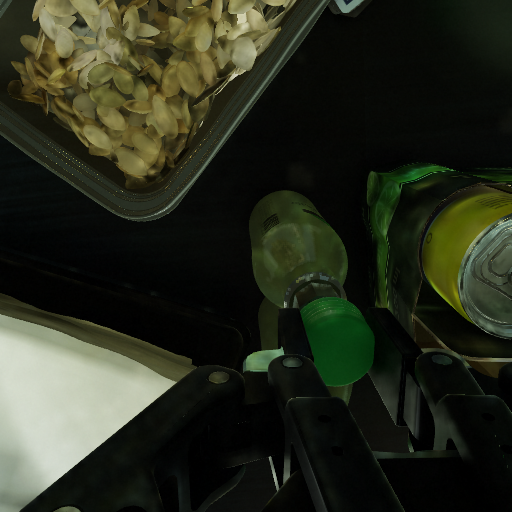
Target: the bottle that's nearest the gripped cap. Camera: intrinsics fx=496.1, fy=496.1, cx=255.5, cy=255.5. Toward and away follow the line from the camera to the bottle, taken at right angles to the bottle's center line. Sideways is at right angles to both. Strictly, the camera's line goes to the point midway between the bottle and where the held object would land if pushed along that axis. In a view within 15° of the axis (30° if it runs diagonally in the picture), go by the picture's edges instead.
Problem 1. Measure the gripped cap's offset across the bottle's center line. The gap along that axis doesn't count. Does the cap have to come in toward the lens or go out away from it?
out
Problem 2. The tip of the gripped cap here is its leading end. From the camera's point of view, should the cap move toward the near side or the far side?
Toward the far side.
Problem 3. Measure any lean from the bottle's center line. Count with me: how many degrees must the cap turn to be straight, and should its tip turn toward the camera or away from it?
2.2 degrees, toward the camera.
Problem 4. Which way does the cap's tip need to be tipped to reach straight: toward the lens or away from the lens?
Toward the lens, by 2.2°.
